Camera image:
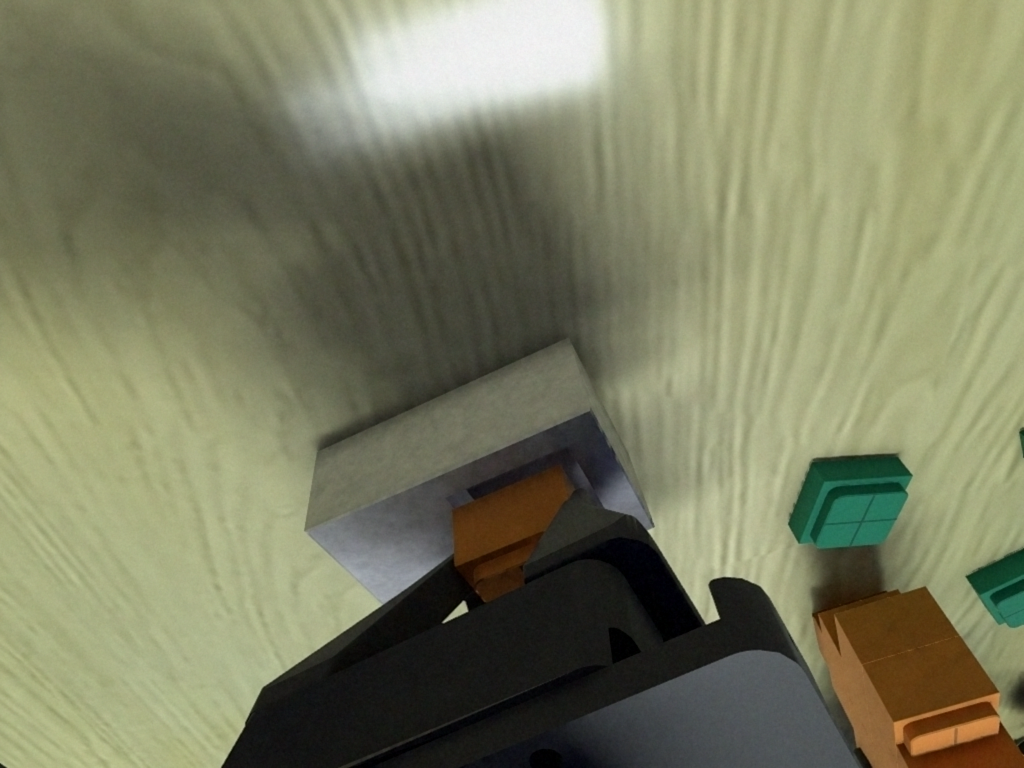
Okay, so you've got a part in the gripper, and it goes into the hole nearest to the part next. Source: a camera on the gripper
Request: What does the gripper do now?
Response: Shift the part 1.5 mm to the right and 2.3 mm toward the viewer. Then guide it straight in.
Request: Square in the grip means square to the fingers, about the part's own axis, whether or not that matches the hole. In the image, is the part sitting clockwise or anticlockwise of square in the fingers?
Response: clockwise
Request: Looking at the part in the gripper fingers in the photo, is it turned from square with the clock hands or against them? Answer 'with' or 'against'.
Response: with
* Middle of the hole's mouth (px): (533, 512)
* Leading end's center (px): (529, 523)
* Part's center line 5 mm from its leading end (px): (532, 537)
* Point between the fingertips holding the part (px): (535, 534)
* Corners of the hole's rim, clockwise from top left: (445, 497), (567, 445), (615, 525), (503, 569)
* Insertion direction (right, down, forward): [-0.11, -0.60, 0.79]
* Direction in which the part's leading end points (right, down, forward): [-0.11, -0.58, 0.81]
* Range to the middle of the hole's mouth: 19.3 cm
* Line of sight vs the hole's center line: 48°
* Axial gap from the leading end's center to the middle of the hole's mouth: 1.7 mm
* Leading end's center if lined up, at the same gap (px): (534, 516)
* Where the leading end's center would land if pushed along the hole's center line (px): (529, 518)
